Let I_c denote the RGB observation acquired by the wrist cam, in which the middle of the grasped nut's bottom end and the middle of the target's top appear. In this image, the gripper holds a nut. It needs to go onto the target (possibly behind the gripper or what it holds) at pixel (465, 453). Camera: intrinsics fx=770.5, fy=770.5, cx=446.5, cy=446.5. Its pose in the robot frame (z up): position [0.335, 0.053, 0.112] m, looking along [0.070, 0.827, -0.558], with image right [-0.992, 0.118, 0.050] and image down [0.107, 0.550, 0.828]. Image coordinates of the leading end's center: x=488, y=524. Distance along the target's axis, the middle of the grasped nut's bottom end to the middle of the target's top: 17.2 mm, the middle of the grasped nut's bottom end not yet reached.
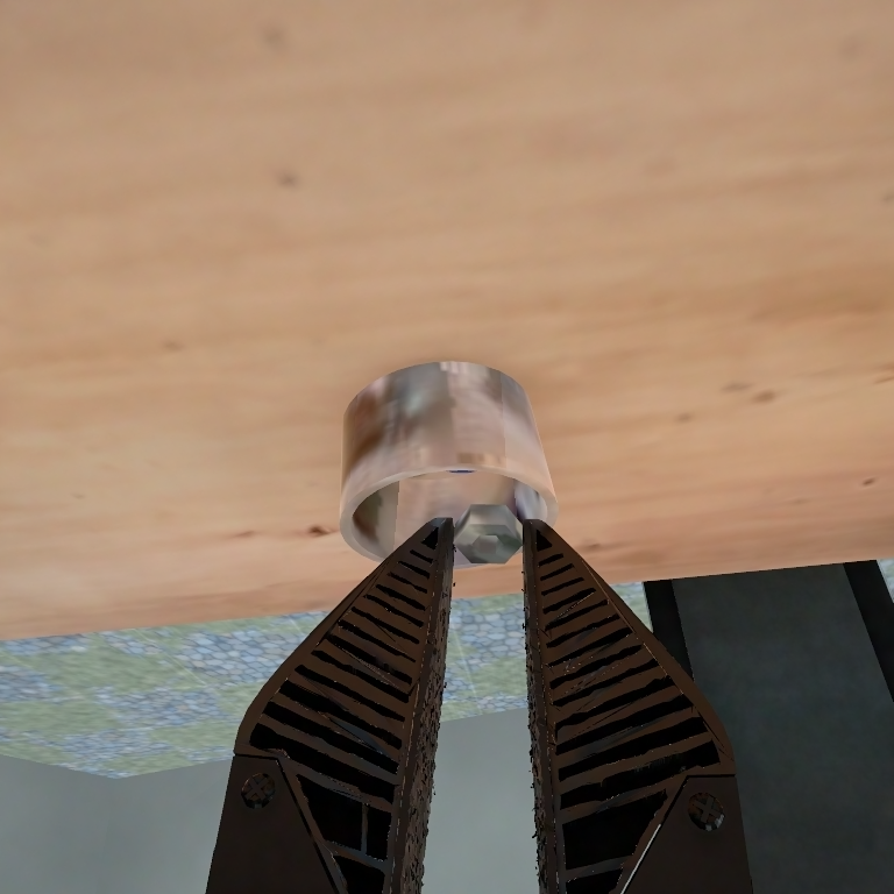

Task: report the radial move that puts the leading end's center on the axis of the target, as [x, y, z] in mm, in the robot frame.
[3.4, 0.2, 0.0]
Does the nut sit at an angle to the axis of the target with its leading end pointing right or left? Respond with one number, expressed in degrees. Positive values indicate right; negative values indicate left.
5
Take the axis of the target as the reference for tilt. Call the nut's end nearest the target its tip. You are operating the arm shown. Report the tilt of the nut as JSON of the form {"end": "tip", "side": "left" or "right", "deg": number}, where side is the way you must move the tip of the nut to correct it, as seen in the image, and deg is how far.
{"end": "tip", "side": "left", "deg": 5}
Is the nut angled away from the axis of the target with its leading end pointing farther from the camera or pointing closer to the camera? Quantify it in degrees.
14° farther
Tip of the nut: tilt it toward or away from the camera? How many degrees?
Toward, 14°
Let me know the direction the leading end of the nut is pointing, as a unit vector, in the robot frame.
[-0.08, 0.25, -0.96]
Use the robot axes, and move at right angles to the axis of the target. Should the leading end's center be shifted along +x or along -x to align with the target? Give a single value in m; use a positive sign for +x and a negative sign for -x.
0.003
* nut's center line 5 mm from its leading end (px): x=487, y=544
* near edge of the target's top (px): x=463, y=430
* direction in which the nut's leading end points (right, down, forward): [0.07, -0.67, 0.74]
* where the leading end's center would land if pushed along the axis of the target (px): x=481, y=450
